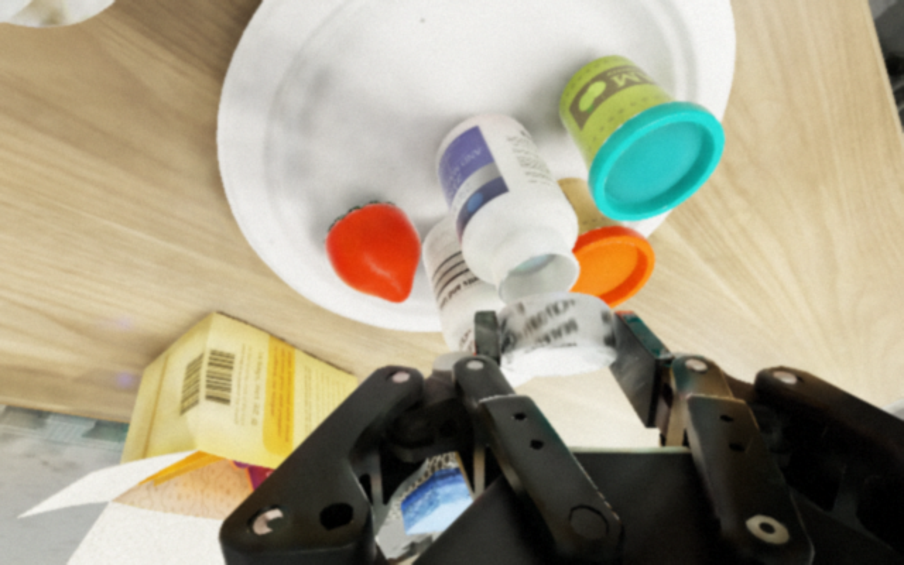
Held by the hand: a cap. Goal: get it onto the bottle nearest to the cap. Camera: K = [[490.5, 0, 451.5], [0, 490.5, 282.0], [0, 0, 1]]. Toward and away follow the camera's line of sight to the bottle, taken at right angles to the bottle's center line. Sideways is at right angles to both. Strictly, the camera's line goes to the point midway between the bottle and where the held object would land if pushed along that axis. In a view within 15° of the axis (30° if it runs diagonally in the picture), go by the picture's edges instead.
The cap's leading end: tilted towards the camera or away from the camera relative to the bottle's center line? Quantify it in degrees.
towards, 11°
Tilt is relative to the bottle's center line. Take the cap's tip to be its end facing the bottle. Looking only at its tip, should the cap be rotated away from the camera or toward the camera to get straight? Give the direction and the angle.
Away from the camera, 11°
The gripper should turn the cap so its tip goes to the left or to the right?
So the tip goes to the left.
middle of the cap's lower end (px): (552, 312)
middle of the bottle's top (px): (538, 282)
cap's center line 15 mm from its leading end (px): (556, 354)
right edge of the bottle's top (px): (579, 264)
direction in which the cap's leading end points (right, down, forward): [0.00, -0.91, 0.42]
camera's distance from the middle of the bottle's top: 18.1 cm
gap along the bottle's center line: 14.2 mm
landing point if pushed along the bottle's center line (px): (538, 282)
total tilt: 21°
